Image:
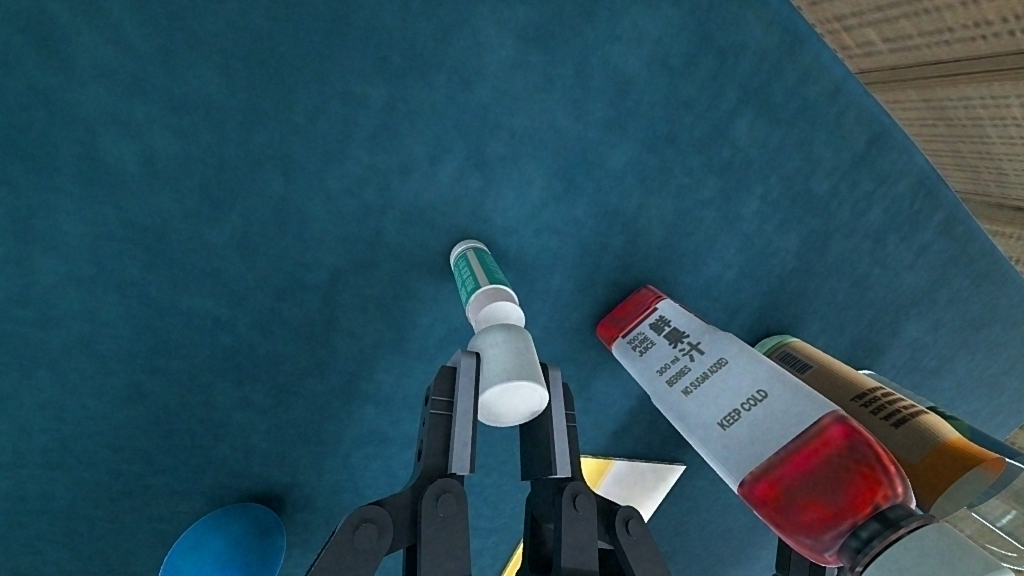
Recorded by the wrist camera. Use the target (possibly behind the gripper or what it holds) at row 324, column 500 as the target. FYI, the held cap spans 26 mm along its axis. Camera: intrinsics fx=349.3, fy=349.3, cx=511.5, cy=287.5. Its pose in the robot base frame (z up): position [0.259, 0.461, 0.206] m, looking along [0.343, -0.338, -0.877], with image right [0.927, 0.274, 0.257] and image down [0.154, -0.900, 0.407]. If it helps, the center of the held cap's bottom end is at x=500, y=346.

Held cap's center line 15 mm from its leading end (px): x=506, y=378
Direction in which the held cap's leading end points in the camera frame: [-0.17, -0.62, 0.77]
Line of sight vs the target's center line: 33.2°
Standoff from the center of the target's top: 14 mm
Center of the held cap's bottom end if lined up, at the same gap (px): x=508, y=343
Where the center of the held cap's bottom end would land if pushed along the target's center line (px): x=492, y=327
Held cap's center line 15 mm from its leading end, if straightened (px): x=510, y=371
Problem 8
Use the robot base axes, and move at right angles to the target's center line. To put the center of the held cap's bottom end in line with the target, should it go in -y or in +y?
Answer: +y
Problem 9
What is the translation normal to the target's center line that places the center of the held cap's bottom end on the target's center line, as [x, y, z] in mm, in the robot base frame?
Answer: [2.9, 1.8, 0.0]
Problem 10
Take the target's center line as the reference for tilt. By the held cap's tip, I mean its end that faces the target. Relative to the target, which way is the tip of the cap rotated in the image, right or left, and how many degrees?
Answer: Right, 8.8 degrees
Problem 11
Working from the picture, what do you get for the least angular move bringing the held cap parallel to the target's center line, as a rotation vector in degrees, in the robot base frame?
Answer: [-14, 1, 0]
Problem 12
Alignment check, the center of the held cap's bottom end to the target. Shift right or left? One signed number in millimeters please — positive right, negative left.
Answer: 3
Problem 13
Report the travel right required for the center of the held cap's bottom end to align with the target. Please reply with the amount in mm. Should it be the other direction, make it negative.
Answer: 3
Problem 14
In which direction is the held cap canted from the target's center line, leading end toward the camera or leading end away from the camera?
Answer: Toward
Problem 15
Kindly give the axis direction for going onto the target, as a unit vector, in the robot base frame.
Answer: [0.00, 0.00, -1.00]
